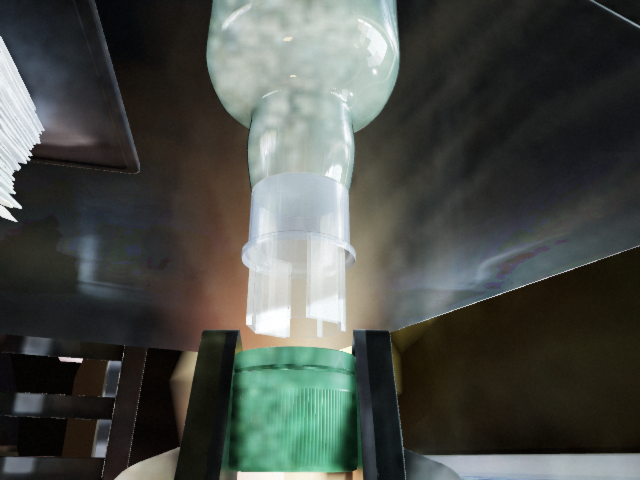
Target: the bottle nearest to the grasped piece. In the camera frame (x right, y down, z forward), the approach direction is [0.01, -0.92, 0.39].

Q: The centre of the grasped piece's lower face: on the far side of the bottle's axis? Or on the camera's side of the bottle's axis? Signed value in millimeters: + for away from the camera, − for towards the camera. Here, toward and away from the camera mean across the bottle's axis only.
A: 2.7

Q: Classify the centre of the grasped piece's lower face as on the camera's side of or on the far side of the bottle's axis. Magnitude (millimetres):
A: far side, 2.7 mm

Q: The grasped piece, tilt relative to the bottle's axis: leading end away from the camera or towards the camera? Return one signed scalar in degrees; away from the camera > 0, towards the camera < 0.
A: 0
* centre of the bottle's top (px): (297, 327)
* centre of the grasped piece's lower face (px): (295, 358)
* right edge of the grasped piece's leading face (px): (356, 359)
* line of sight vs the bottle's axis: 77°
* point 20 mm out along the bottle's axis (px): (294, 432)
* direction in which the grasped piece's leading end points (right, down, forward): [0.00, -0.92, 0.39]
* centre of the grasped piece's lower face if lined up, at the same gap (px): (296, 356)
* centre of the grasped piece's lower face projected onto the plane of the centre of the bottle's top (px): (295, 330)
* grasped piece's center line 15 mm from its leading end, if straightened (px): (293, 437)
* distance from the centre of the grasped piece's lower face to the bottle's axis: 2.7 mm
